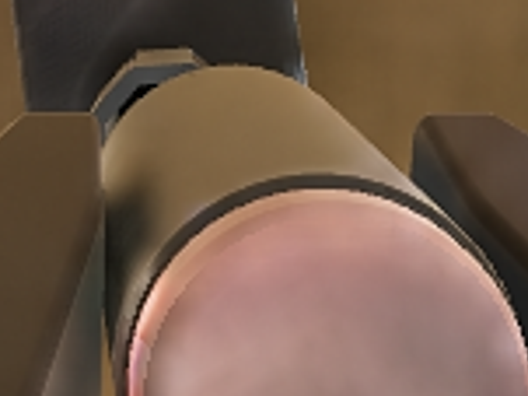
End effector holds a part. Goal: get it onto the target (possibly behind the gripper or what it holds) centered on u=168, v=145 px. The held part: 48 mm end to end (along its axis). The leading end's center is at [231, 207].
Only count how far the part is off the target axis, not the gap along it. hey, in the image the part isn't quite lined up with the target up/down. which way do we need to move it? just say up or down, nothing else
up
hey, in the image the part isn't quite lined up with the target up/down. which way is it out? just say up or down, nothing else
down
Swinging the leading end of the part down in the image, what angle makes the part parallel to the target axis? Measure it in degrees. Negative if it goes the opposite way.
3.1
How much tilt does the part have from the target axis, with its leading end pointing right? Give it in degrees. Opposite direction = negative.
-2.7
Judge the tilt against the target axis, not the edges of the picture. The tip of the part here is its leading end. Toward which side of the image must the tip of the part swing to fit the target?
Right
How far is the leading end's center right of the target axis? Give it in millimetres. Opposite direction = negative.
4
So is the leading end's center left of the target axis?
no
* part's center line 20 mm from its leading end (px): [264, 271]
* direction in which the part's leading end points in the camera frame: [0.00, 0.02, 1.00]
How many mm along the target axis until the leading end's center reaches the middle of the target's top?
Can't tell exactly when looking along the axis: roughly 27 to 44 mm. A look from the side would settle it.
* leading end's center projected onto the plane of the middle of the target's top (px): [217, 165]
